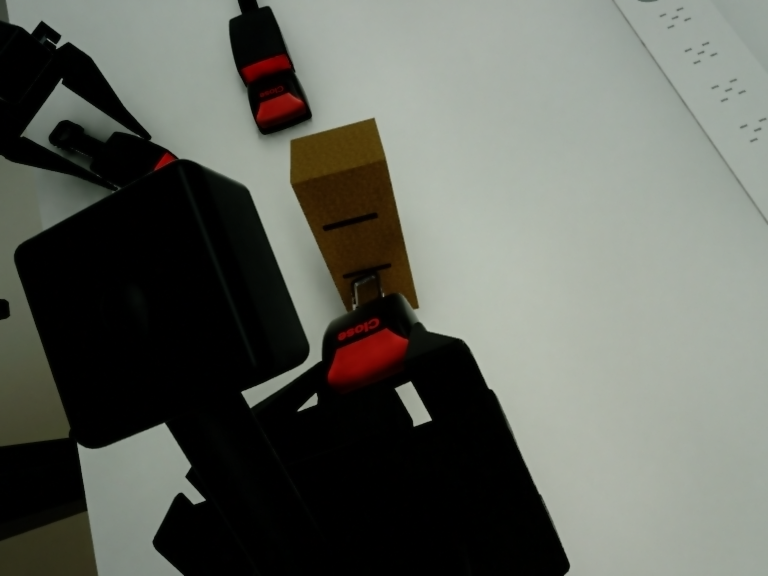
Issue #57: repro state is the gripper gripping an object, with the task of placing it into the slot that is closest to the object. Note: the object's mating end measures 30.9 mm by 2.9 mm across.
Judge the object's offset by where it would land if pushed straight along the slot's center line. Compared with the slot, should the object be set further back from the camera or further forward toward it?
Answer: Further forward
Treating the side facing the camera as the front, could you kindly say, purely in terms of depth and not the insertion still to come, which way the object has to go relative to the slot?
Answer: Toward the front
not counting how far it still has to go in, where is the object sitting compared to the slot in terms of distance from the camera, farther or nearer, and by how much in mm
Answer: farther, 1.8 mm
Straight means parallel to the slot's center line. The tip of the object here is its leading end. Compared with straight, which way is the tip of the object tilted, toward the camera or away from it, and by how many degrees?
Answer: Away from the camera, 12°
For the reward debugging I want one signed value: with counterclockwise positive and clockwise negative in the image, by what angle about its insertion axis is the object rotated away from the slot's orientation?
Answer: 12°
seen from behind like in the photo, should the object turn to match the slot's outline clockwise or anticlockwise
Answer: clockwise
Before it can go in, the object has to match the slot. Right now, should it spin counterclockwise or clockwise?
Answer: clockwise
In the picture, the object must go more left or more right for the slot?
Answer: More right
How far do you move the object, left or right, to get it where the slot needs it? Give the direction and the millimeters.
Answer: 2.1 mm right
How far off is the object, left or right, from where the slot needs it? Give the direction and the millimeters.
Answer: 2.1 mm left
